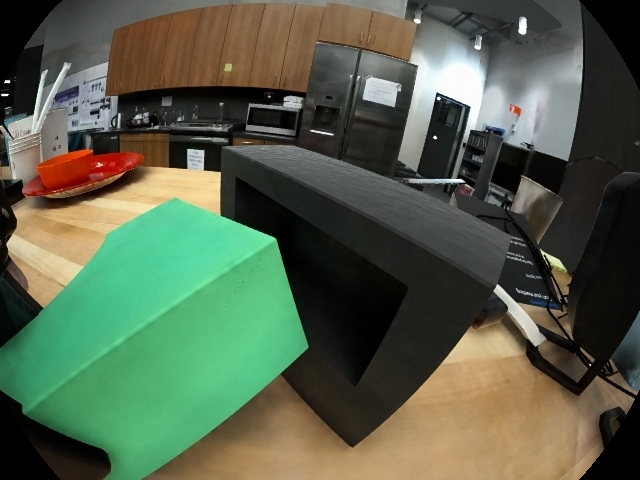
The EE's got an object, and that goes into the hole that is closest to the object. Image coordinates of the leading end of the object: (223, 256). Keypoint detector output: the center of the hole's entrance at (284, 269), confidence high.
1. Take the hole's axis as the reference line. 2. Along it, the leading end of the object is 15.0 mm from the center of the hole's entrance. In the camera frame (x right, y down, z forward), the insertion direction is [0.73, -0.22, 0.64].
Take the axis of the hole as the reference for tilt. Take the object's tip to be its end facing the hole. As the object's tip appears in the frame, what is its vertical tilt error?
Tip tilted up
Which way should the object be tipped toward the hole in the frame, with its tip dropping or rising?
dropping
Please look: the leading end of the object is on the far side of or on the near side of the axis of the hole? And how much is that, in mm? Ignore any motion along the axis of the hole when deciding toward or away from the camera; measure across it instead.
11.8 mm to the far side
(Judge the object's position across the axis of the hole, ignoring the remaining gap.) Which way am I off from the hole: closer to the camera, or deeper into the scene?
Deeper into the scene.
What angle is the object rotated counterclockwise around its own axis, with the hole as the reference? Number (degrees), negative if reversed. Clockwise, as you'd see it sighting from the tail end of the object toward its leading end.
11
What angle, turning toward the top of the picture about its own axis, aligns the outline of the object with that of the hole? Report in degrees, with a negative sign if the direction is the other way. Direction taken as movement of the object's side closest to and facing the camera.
-11
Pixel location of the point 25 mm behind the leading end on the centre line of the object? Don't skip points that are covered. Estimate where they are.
(163, 295)
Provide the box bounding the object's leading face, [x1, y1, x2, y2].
[176, 196, 310, 347]
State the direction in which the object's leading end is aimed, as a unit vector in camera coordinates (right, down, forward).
[0.66, -0.47, 0.59]
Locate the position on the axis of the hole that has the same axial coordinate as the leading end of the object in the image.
(243, 283)
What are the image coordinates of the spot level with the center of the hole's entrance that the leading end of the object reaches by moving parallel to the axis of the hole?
(260, 246)
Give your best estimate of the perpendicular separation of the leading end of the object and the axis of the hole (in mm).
15.4
